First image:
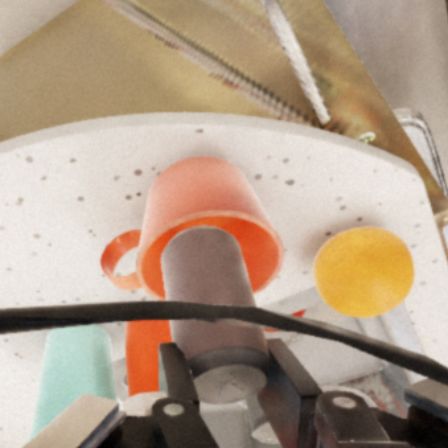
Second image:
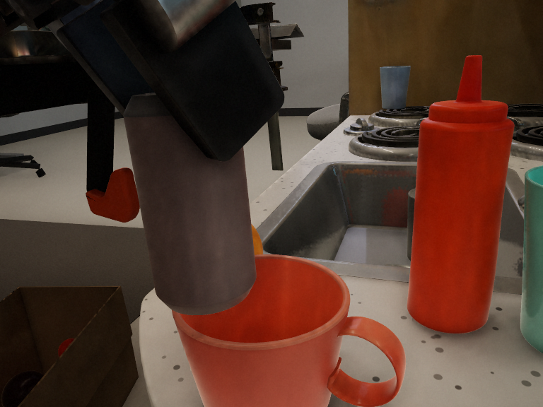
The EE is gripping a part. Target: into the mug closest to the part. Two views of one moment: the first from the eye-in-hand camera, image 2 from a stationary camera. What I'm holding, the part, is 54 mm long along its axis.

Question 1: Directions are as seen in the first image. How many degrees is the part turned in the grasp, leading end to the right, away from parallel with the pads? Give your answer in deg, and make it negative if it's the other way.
-1.1
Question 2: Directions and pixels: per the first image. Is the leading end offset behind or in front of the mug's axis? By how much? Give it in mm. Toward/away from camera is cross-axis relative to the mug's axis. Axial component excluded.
in front, 24.2 mm
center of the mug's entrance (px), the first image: [209, 265]
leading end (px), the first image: [198, 249]
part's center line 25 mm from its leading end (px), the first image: [210, 305]
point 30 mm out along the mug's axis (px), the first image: [219, 327]
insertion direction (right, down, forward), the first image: [-0.02, -0.76, 0.65]
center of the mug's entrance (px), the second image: [260, 292]
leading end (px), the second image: [208, 293]
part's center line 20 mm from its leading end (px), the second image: [198, 225]
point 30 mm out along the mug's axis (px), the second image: [254, 207]
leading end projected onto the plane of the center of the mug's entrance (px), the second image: [213, 332]
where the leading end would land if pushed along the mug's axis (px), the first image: [194, 223]
